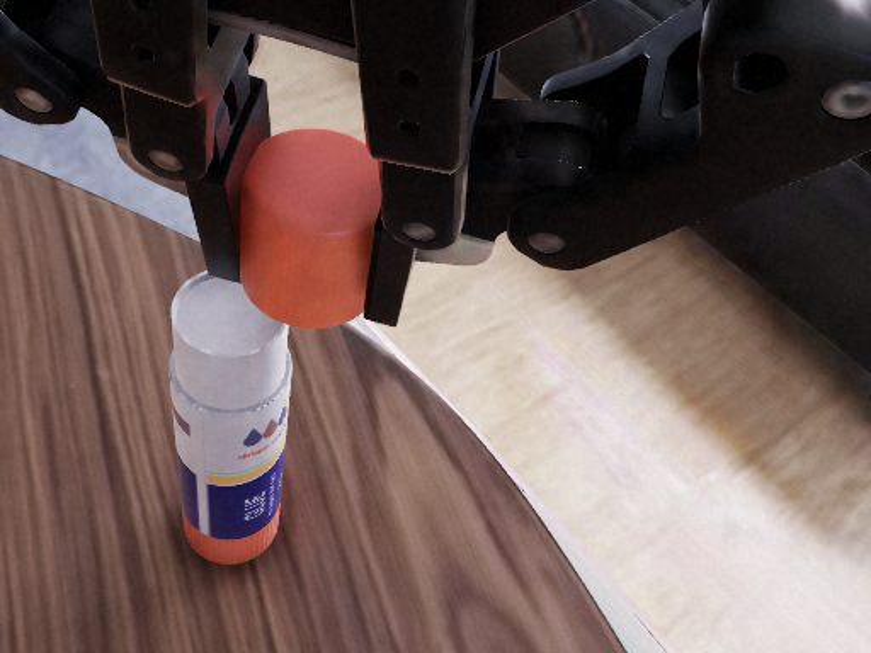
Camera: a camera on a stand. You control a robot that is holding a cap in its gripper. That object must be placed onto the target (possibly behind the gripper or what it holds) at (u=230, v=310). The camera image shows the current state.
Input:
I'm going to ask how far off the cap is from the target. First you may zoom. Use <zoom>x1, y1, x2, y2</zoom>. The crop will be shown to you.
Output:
<zoom>70, 70, 520, 520</zoom>
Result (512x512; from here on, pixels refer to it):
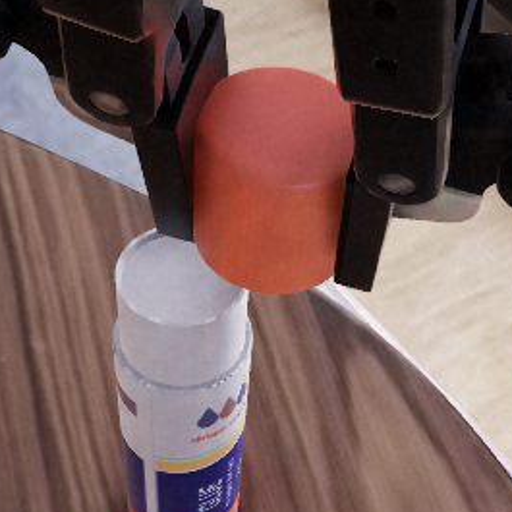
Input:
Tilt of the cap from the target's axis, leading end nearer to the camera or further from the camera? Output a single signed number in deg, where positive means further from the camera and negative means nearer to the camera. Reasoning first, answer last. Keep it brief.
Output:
If it were straight, the cap would be seen about 41° from end-on
It's seen about 41° from end-on
Its tail end leans 41 - 41 = 0°
Answer: 0
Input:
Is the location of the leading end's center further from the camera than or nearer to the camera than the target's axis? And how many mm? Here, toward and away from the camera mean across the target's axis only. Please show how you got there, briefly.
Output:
Leading end at (274, 232), target at (183, 273)
Gap along the axis ≈ 17.0 mm
Pushed straight on, it lands at (268, 293)
Its miss has a component of 15.8 px nearer to the camera
Scale that way ≈ 4.34 px/mm
Offset = 15.8 / 4.34 = 3.6 mm
Answer: Nearer, 3.6 mm
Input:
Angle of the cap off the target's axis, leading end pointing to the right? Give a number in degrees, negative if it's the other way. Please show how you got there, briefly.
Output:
Leading end at (274, 232)
20 mm back along its center line: (281, 147)
If it were straight, that would be at (282, 147)
The difference has a component of 1.6 px to the left
At about 6.54 px/mm, that's 1.6 / 6.54 = 0.2 mm
Its tail end leans asin(0.2 / 20) = 1° that way, so its leading end points to the right
Answer: +1
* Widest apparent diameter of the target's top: 134 px
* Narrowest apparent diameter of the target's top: 102 px
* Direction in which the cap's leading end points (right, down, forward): [-0.16, 0.61, 0.78]
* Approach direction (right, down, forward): [-0.17, 0.61, 0.77]
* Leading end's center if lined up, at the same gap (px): (182, 210)
